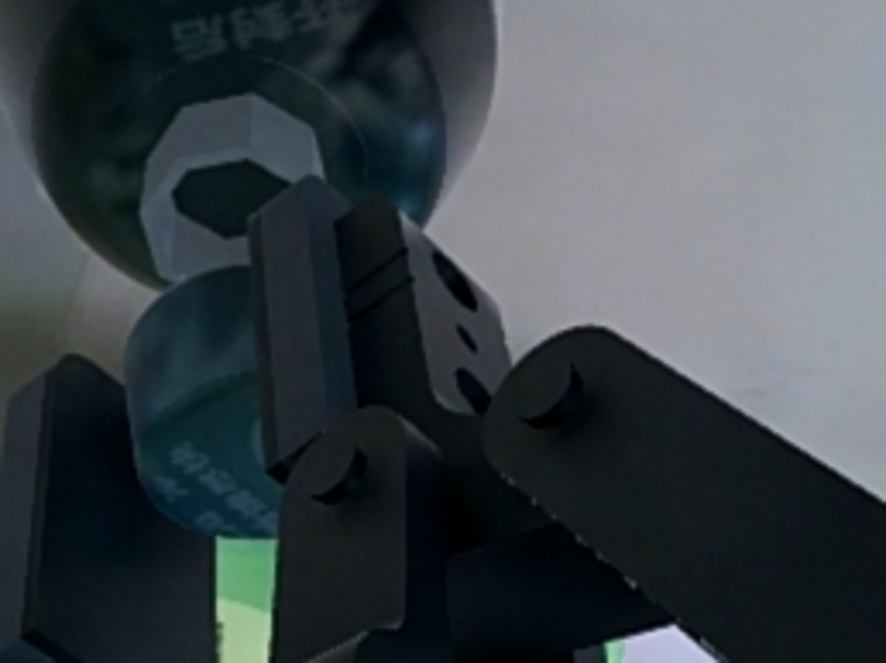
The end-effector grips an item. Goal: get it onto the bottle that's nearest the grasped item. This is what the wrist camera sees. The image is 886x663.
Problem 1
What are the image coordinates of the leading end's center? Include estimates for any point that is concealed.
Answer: [249, 351]
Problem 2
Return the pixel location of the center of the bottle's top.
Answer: [234, 228]
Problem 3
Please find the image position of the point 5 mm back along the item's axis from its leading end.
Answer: [254, 387]
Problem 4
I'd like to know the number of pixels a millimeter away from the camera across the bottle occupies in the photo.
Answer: 8.2
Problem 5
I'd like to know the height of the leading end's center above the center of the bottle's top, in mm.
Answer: 18.5
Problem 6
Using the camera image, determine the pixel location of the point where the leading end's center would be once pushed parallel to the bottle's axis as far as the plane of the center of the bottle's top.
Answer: [253, 253]
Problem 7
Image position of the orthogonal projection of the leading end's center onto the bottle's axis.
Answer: [228, 325]
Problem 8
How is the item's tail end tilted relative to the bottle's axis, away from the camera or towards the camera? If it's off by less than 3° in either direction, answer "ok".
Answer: away
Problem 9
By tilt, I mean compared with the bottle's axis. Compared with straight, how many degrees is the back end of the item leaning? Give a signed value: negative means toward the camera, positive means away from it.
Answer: +8°
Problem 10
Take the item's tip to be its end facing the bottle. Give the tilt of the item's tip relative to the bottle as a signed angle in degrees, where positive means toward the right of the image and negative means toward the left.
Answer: -8°
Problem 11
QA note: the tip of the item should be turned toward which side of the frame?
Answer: Right
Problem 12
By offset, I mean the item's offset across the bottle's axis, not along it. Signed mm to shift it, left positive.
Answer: 2.1 mm
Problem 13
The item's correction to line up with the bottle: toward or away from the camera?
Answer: Toward
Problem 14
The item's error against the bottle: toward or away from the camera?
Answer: Away
